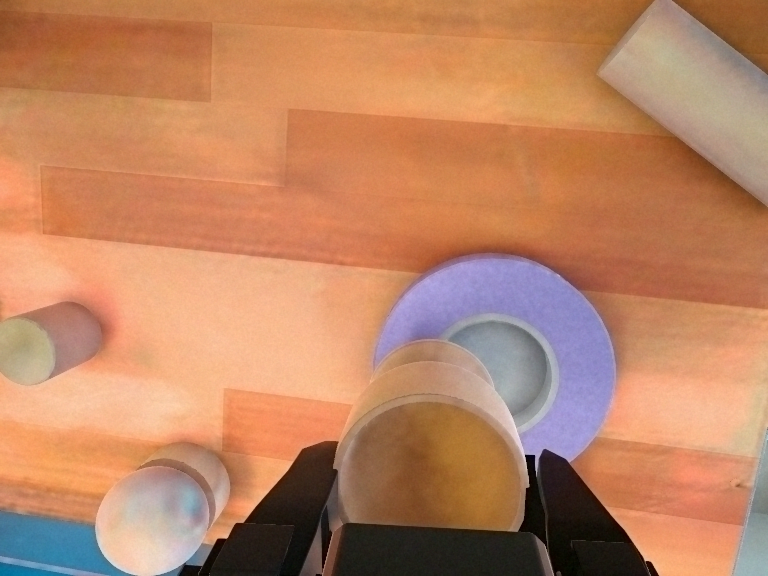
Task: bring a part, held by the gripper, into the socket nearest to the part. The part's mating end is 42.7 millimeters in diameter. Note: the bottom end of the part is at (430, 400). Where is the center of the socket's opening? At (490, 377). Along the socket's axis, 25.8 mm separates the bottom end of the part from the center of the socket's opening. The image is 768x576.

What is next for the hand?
Move the part 21.5 mm to the right and 2.2 mm away from the viewer. Then guide it straight in.
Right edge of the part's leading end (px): (495, 398)
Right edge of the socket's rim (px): (551, 375)
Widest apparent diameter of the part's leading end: 129 px
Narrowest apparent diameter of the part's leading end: 121 px
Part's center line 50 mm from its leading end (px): (429, 476)
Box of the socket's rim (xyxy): [432, 320, 551, 432]
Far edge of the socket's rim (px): (493, 432)
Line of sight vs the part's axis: 21°
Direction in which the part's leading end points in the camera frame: [0.10, -0.16, 0.98]
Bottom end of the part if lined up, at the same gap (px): (496, 404)
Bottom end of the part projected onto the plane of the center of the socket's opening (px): (433, 374)
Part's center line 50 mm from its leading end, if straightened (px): (423, 480)
